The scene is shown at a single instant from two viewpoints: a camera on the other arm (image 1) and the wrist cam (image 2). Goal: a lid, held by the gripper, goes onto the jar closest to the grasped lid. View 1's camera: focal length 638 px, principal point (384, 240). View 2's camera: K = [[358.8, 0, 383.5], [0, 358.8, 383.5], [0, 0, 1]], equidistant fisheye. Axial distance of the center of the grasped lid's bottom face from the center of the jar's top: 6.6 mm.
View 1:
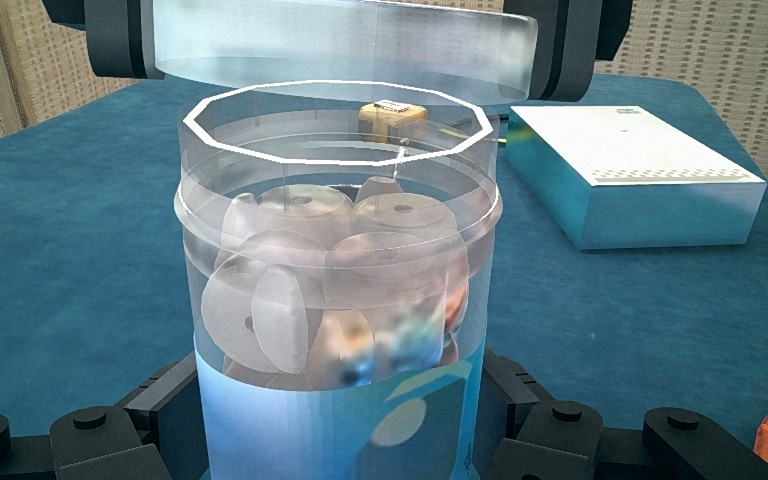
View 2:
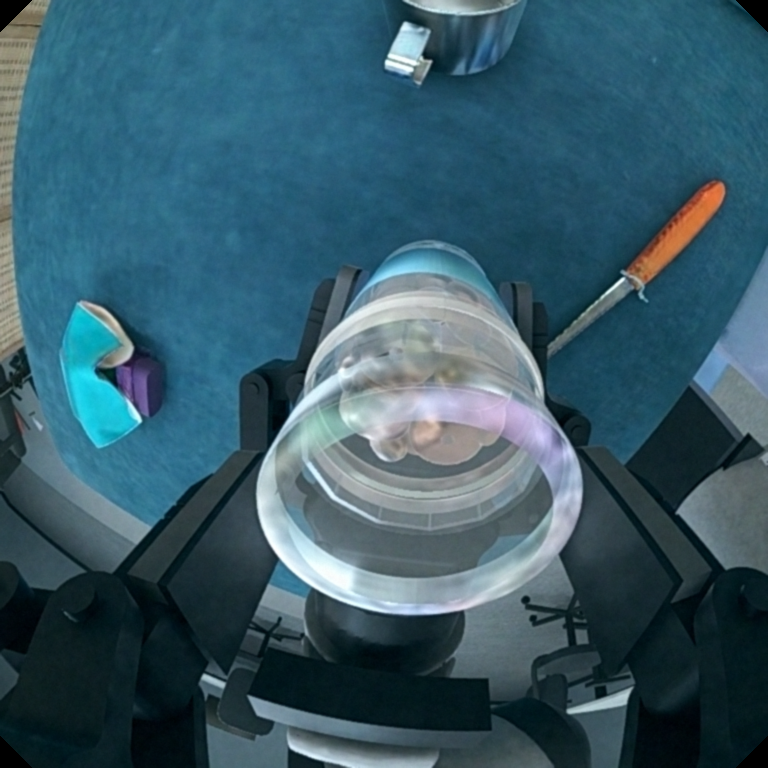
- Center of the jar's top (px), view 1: (345, 111)
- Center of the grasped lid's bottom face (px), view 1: (346, 76)
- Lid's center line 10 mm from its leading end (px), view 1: (350, 7)
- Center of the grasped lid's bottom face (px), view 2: (420, 493)
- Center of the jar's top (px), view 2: (423, 457)
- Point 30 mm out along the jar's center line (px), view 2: (408, 600)
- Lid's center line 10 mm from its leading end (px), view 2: (421, 533)
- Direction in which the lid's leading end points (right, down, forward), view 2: [0.06, -0.41, 0.91]
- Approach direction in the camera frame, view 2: [0.14, -0.51, 0.85]
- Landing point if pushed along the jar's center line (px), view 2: (422, 469)
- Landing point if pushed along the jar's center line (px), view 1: (346, 117)
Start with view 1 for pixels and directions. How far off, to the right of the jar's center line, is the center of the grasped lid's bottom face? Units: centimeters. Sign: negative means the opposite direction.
0.03
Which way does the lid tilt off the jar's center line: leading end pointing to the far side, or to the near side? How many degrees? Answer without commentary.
Near side, 7.2 deg
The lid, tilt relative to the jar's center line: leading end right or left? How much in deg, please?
Left, 4.2 deg
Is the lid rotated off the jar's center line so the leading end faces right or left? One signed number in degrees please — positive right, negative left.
-4.2
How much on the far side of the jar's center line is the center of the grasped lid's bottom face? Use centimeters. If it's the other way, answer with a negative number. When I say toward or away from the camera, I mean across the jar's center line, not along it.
-0.34
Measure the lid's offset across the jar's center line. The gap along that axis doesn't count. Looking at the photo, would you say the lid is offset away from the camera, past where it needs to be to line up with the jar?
No
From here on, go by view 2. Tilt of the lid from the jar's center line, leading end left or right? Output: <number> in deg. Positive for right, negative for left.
-4.6
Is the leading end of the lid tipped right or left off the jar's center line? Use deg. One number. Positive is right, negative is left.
-4.6
